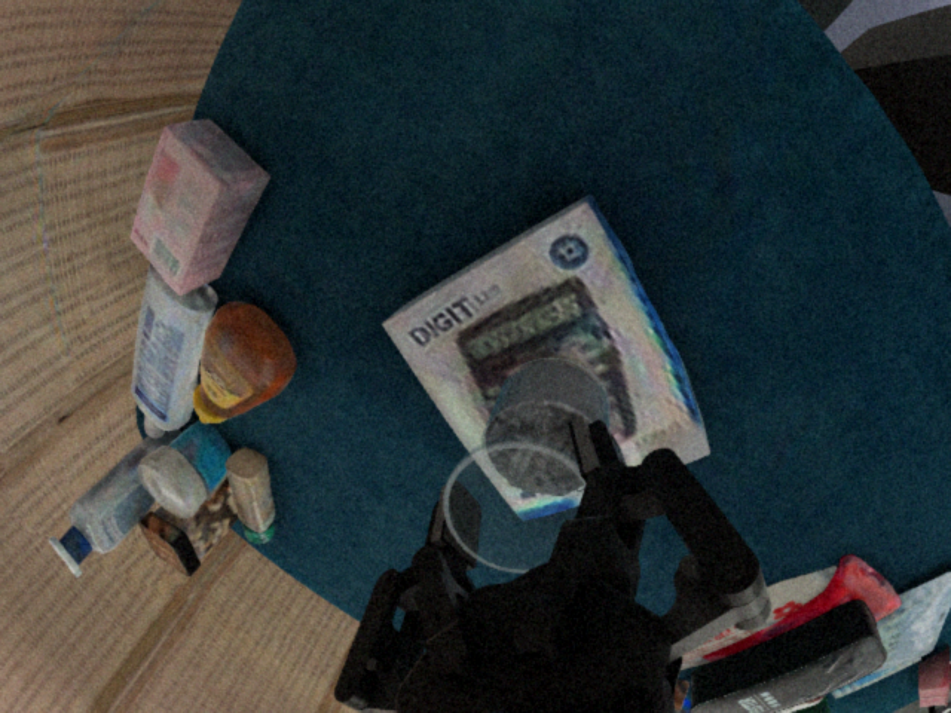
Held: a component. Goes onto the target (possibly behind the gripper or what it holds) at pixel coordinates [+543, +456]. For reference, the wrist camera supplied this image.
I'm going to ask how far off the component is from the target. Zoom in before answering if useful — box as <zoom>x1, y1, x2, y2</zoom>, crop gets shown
<zoom>420, 330, 710, 620</zoom>
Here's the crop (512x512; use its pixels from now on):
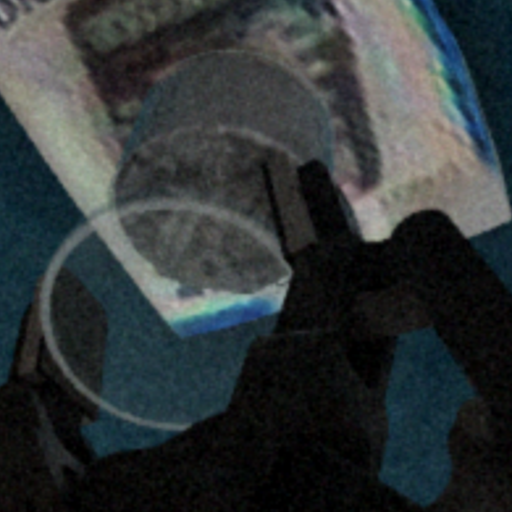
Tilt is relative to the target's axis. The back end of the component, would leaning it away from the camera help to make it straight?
Yes
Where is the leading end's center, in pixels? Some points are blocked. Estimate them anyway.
[177, 309]
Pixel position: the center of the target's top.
[216, 223]
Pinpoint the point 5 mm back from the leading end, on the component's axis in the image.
[175, 320]
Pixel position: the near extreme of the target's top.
[239, 130]
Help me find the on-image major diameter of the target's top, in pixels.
226 px
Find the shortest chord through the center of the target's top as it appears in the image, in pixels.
172 px
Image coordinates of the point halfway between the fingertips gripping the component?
[178, 246]
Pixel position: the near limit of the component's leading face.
[206, 189]
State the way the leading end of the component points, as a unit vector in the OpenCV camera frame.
[0.21, -0.20, 0.96]
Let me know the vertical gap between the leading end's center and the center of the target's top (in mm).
32 mm
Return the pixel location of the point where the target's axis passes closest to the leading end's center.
[195, 313]
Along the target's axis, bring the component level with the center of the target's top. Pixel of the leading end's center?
[201, 219]
